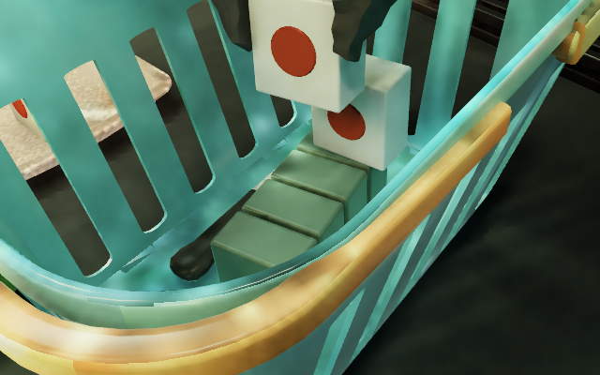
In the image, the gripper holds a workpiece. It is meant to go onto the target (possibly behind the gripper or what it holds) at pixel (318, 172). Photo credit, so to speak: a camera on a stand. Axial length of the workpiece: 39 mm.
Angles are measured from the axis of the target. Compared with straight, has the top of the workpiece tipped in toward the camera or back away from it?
It has tipped 4 degrees back away from the camera.

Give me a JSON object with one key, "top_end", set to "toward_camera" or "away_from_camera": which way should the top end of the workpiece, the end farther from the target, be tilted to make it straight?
{"top_end": "toward_camera"}

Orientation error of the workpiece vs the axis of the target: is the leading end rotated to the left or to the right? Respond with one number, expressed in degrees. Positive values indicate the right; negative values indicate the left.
-2

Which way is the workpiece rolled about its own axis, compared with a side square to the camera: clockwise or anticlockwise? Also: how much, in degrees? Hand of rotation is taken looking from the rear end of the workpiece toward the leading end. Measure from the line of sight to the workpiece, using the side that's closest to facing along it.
31° clockwise

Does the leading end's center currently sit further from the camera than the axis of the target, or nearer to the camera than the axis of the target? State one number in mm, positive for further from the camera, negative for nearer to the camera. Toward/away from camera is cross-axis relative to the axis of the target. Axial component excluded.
-2

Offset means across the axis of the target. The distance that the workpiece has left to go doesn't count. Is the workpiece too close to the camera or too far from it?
Too close

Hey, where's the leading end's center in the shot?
(310, 90)

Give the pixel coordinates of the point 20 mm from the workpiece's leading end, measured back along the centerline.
(308, 39)

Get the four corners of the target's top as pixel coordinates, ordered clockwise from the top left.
(293, 147), (368, 170), (346, 200), (268, 174)

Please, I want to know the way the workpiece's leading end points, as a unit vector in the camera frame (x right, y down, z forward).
[0.03, 0.79, 0.61]

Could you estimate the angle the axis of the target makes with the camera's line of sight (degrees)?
50

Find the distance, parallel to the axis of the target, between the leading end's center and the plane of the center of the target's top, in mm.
41 mm

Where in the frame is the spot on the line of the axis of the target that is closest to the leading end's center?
(313, 87)

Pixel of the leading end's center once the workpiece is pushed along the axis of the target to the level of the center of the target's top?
(315, 175)
